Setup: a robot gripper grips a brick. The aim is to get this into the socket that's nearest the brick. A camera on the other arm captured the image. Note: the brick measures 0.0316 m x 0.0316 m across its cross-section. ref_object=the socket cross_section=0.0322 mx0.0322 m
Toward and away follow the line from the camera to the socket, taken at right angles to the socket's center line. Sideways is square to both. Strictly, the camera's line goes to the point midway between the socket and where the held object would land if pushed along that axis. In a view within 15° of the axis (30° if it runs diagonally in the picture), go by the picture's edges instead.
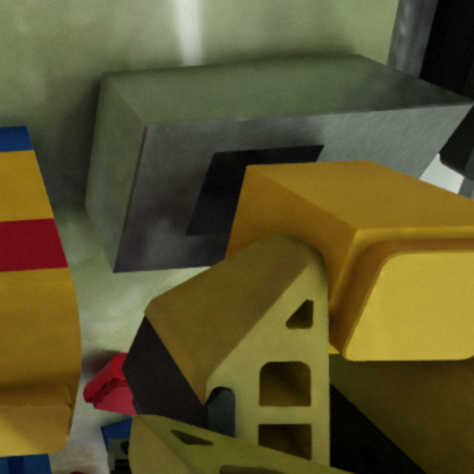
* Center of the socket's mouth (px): x=249, y=194
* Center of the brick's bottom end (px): x=291, y=215
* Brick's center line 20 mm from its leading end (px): x=343, y=250
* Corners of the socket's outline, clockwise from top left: x=213, y=152, x=325, y=144, x=279, y=229, x=185, y=236
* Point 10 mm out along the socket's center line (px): x=268, y=213
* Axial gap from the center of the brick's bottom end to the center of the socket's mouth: 13.3 mm
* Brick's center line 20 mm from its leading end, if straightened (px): x=342, y=264
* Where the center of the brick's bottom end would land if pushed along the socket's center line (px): x=264, y=189
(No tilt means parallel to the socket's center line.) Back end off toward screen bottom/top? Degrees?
Toward screen top, 6.7°
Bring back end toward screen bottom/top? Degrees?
Toward screen bottom, 6.7°
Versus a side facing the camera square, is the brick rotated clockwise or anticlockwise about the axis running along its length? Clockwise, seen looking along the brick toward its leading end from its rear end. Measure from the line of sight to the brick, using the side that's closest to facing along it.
Anticlockwise
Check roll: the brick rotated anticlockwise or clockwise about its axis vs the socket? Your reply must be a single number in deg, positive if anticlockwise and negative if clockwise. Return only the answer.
+0.2
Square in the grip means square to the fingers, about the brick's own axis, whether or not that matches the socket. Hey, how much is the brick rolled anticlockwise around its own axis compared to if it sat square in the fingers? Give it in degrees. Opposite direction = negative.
+0.8
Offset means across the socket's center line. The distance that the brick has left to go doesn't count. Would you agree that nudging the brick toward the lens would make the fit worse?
No
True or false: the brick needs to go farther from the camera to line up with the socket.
False
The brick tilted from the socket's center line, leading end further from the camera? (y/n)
Yes
